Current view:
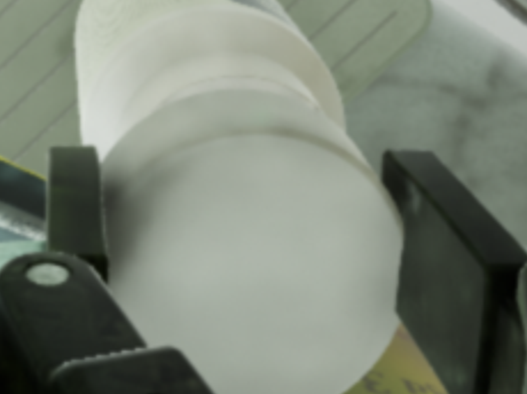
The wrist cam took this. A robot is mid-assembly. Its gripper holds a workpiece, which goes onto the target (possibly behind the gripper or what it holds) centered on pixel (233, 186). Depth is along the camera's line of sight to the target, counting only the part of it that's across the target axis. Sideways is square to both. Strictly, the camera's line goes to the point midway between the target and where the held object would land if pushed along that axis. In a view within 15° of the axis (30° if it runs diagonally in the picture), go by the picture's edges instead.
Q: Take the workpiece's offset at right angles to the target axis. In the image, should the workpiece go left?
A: No
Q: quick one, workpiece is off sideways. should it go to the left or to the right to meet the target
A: to the right
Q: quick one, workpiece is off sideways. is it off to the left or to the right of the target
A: to the left
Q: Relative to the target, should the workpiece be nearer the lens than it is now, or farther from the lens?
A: Farther
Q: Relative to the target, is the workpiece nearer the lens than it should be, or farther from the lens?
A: Nearer
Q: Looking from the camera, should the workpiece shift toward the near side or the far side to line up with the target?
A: Far side
